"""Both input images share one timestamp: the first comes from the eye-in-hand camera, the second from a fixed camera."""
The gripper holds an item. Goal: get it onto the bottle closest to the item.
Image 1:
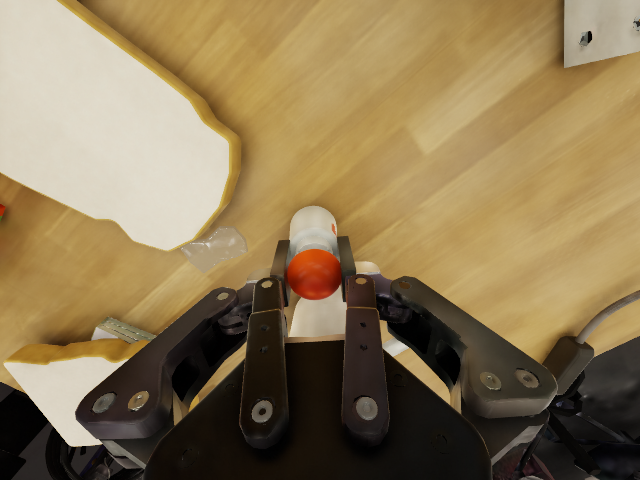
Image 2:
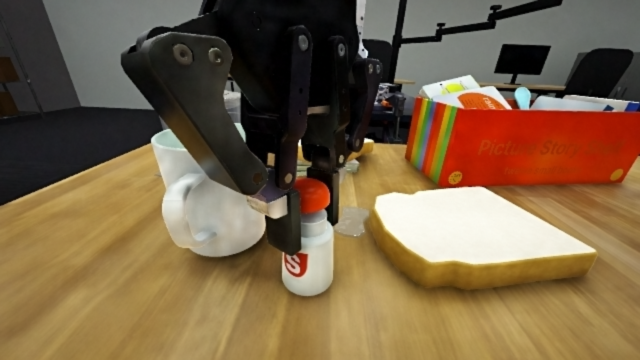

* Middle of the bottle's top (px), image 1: (314, 260)
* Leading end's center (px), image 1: (314, 271)
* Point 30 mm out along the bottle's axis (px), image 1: (315, 292)
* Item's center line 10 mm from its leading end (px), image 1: (314, 282)
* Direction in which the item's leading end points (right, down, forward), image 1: [-0.02, -0.46, 0.89]
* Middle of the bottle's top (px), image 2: (308, 212)
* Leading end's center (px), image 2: (304, 201)
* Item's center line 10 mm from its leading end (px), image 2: (304, 185)
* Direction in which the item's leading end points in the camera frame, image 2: [-0.01, 0.92, 0.38]
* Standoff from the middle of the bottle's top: 6.7 mm
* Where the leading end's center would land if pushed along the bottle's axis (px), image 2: (304, 210)
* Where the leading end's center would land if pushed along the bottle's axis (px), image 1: (314, 265)

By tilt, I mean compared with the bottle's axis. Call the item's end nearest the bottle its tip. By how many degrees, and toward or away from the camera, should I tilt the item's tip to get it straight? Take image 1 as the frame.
3 degrees, away from the camera.

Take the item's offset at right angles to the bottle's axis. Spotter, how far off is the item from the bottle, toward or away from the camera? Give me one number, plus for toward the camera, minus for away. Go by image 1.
-3.3 mm

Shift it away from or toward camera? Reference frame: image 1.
Toward

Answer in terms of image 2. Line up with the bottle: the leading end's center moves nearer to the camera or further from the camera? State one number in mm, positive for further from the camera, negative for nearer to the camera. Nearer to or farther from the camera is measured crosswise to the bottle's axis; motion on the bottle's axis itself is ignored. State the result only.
-2.2
